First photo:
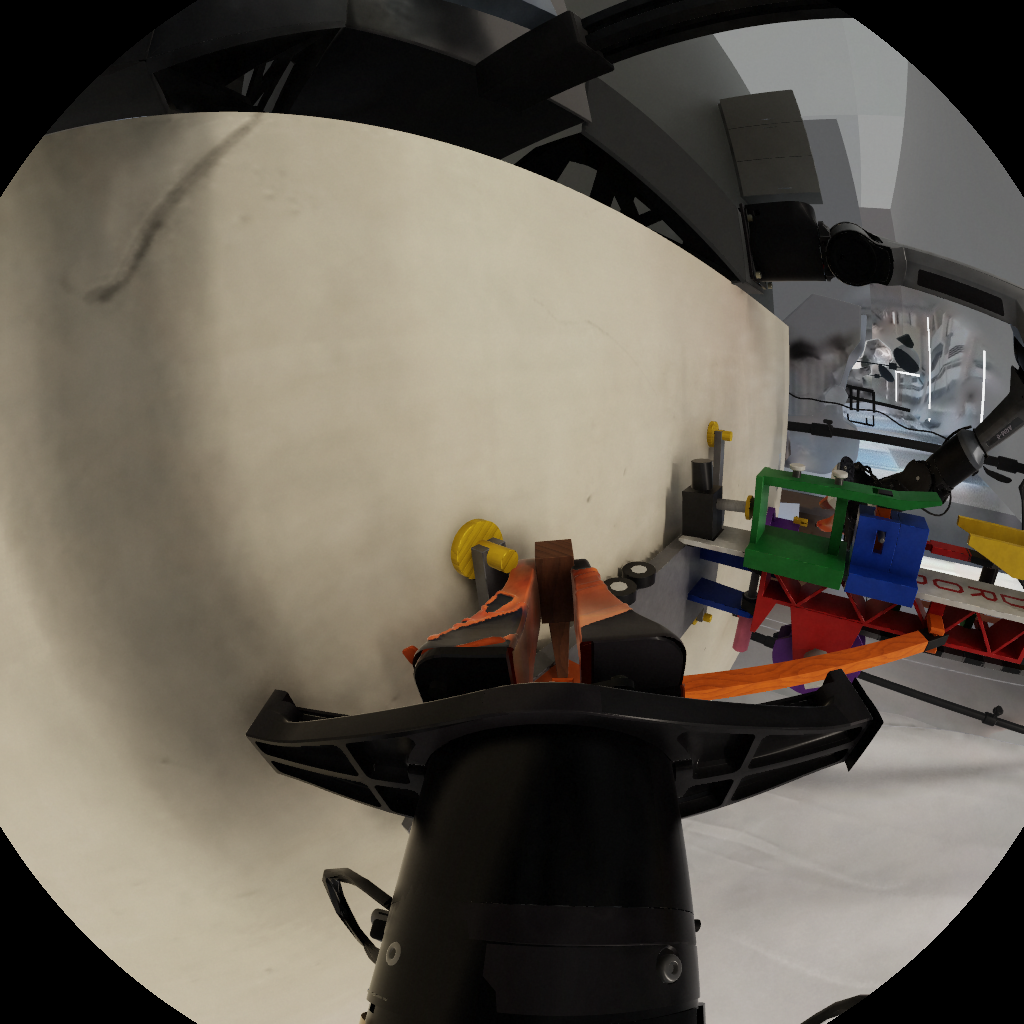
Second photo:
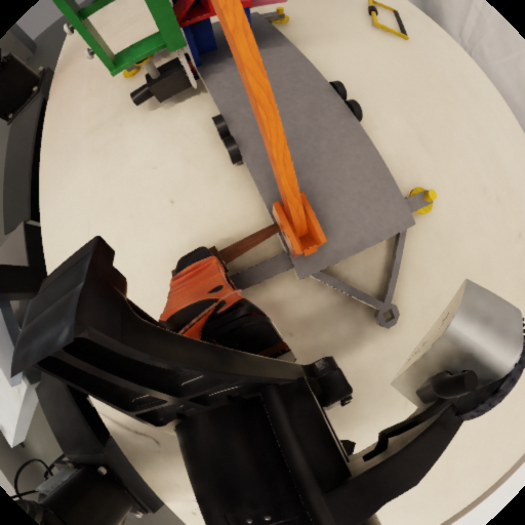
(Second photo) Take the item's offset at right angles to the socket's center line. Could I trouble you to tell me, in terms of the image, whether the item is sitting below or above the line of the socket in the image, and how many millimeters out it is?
Above, 3 mm
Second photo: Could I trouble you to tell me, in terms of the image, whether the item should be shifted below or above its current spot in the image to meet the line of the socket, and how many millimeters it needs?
Below, 3 mm
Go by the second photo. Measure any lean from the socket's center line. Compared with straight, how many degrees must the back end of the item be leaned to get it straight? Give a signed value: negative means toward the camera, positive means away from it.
+5°
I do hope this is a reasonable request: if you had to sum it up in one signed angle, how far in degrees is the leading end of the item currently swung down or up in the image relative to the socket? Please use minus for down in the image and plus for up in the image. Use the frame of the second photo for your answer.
+5°
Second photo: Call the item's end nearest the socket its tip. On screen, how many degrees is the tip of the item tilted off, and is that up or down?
5°, up
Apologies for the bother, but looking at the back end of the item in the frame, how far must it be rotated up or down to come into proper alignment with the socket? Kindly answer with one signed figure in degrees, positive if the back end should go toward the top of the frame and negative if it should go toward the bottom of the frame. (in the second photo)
+5°
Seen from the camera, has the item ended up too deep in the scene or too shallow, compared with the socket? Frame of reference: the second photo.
Too deep
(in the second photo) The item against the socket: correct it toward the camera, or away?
toward the camera
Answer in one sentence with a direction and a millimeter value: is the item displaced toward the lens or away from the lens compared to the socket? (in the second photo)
It is displaced 3 mm away from the lens.
